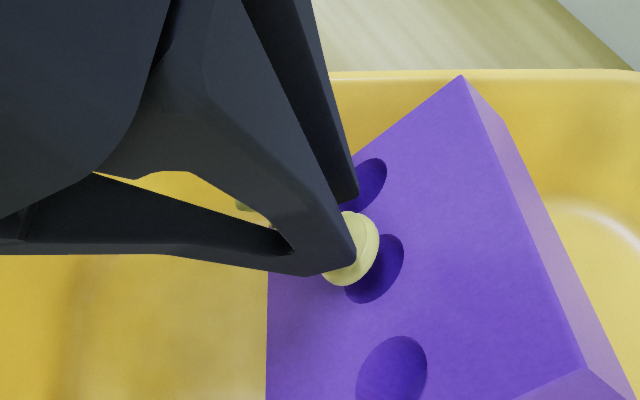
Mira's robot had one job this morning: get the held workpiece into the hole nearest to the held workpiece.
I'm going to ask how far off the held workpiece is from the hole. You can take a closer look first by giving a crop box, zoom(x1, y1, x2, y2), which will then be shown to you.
zoom(300, 170, 450, 320)
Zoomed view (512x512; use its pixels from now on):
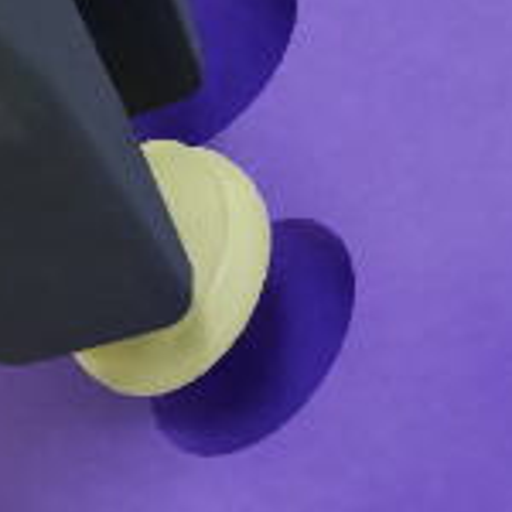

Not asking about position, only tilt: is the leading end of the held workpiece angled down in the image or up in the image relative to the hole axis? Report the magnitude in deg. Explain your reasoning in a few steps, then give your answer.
Leading end at (177, 279)
10 mm back along its center line: (77, 221)
If it were straight, that would be at (78, 207)
The difference has a component of 11.9 px down in the image
At about 15.05 px/mm, that's 11.9 / 15.05 = 0.8 mm
Its rear end leans asin(0.8 / 10) = 5° that way, so its leading end points up in the image
Final answer: Up, 5°

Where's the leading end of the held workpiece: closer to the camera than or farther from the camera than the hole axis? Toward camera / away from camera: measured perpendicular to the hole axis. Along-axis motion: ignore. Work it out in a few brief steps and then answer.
Leading end at (177, 279), hole at (249, 334)
Gap along the axis ≈ 5.9 mm
Pushed straight in, it lands at (232, 319)
Its miss has a component of 22.6 px farther from the camera
Scale that way ≈ 8.86 px/mm
Offset = 22.6 / 8.86 = 2.6 mm
Final answer: Farther

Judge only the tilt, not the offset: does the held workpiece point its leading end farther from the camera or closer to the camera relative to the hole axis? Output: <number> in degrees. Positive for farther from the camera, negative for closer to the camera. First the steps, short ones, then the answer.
If it were straight, the held workpiece would be seen about 54° from end-on
It's seen about 50° from end-on
Its rear end leans 54 - 50 = 4° closer to the camera, so its leading end points farther from the camera
Final answer: 4

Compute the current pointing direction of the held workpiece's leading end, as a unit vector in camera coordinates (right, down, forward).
[0.70, 0.43, 0.57]

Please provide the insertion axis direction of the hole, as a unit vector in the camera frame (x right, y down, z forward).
[0.69, 0.52, 0.51]

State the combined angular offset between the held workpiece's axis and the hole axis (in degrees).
6°
